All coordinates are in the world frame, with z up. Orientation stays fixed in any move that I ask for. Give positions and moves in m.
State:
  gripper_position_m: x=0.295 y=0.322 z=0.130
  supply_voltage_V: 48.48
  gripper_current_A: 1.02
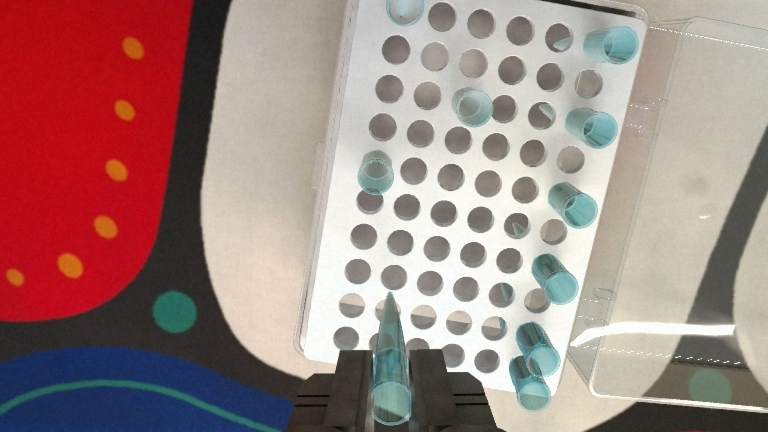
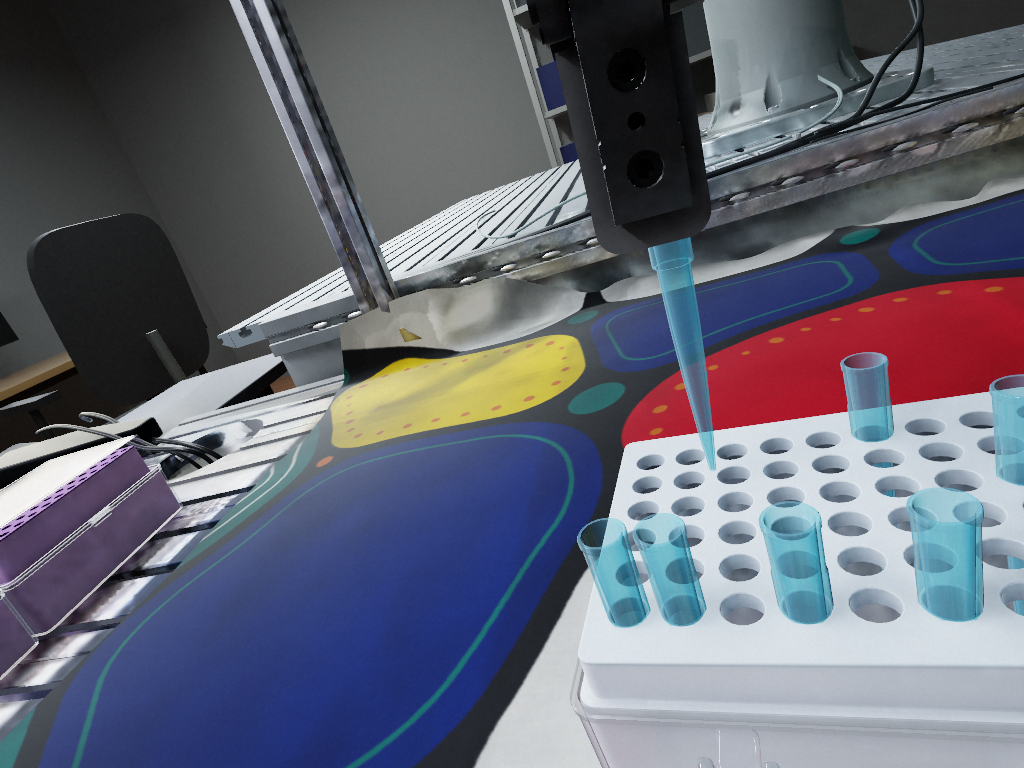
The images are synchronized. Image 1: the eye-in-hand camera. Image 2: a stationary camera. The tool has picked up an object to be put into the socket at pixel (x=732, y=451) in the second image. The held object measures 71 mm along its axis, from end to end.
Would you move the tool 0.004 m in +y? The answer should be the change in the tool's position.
x=0.000 y=0.004 z=0.000
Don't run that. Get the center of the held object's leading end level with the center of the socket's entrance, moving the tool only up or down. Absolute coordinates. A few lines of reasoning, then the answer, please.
Now at x=0.295 y=0.322 z=0.130
Move by x=0.000 y=0.000 z=-0.002
x: 0.295 + 0.000 = 0.295
y: 0.322 + 0.000 = 0.322
z: 0.130 - 0.002 = 0.128
Final answer: x=0.295 y=0.322 z=0.128
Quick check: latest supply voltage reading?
48.48 V
